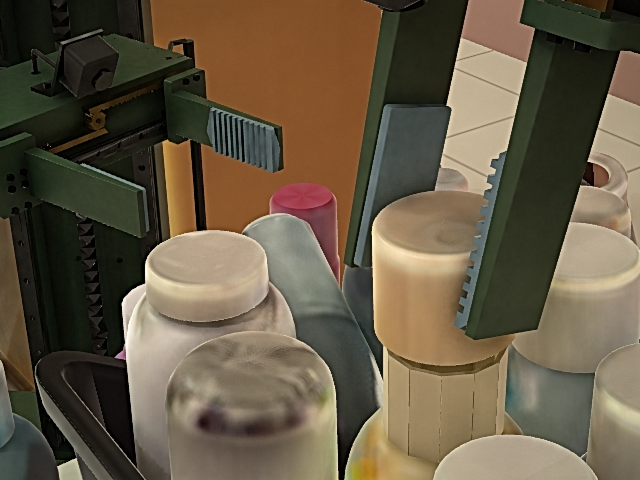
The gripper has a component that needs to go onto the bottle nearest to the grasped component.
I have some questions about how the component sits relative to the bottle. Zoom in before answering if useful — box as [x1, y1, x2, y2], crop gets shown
[330, 190, 570, 430]
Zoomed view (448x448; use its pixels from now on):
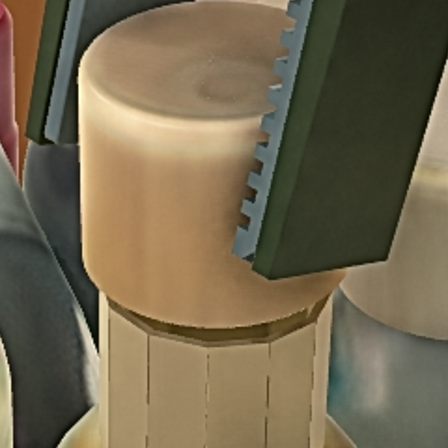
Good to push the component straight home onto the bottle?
No. Swing the component's top 2.5° right, pivoting on its bottom. Shift the component 3 mm toward the camera. Then guide it straight on.
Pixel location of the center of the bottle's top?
x=216, y=282
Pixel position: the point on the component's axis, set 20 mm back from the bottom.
x=214, y=134
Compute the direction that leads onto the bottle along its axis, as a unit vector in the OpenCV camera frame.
[0.02, 0.88, 0.47]
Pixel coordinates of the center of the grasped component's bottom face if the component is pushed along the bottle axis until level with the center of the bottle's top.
x=216, y=269
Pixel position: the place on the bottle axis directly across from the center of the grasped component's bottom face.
x=216, y=263
